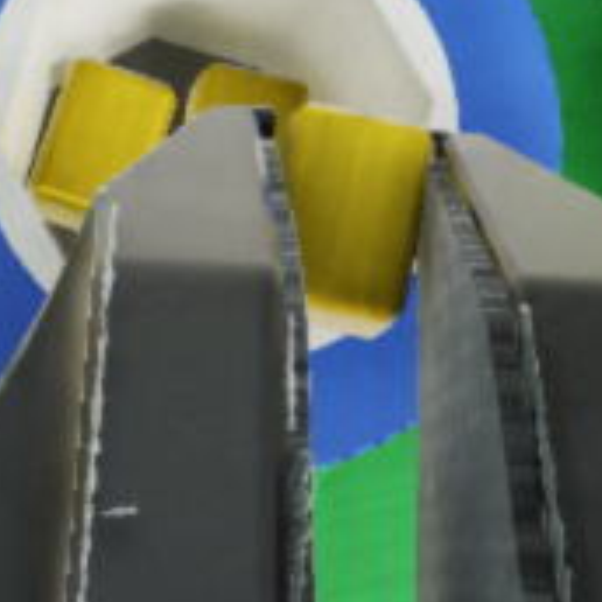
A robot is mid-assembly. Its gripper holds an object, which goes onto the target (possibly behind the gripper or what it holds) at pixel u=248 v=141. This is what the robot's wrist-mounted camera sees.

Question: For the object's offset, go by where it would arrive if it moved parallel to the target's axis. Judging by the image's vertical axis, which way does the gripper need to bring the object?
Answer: Up
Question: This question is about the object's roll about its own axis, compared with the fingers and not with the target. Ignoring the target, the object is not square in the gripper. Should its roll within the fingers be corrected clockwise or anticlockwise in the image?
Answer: Anticlockwise
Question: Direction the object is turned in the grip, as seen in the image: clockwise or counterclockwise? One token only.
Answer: clockwise
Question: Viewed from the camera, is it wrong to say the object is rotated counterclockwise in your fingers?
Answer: Yes
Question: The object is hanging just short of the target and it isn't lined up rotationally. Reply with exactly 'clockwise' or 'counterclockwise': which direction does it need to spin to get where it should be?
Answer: counterclockwise
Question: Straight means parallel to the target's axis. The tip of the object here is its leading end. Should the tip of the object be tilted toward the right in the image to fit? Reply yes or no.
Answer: no
